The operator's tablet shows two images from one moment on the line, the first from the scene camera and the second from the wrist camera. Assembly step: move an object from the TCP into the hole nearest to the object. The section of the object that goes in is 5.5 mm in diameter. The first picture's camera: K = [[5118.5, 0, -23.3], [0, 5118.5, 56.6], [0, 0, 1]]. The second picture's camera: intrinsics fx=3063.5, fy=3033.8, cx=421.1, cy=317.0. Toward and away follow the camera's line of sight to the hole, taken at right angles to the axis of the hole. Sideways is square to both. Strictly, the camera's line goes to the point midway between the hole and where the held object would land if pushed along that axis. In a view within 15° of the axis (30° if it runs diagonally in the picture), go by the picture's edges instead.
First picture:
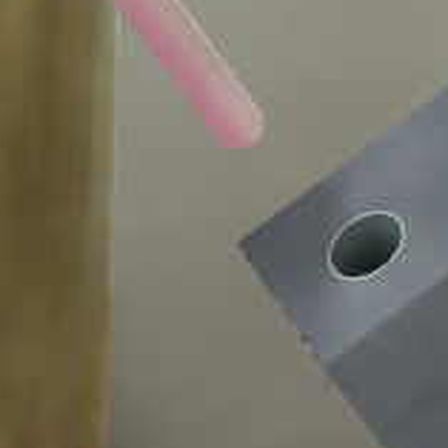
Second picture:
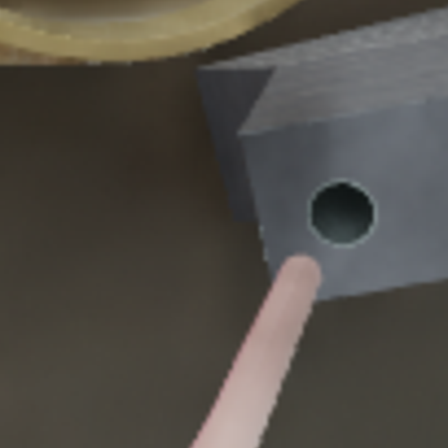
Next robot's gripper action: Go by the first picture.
Move the object 3.0 mm right and 1.1 mm to the far side. Then guide it straight in.
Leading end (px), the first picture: x=246, y=135
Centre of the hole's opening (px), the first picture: x=365, y=245
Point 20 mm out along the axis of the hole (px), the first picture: x=278, y=128
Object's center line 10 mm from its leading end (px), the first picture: x=200, y=73
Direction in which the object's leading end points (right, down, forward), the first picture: [0.50, 0.63, 0.59]
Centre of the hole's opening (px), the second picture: x=341, y=213
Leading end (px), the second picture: x=302, y=272
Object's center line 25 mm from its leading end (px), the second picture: x=278, y=326
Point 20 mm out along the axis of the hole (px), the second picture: x=326, y=253
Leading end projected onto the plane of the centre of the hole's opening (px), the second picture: x=321, y=226
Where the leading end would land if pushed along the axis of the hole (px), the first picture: x=347, y=268
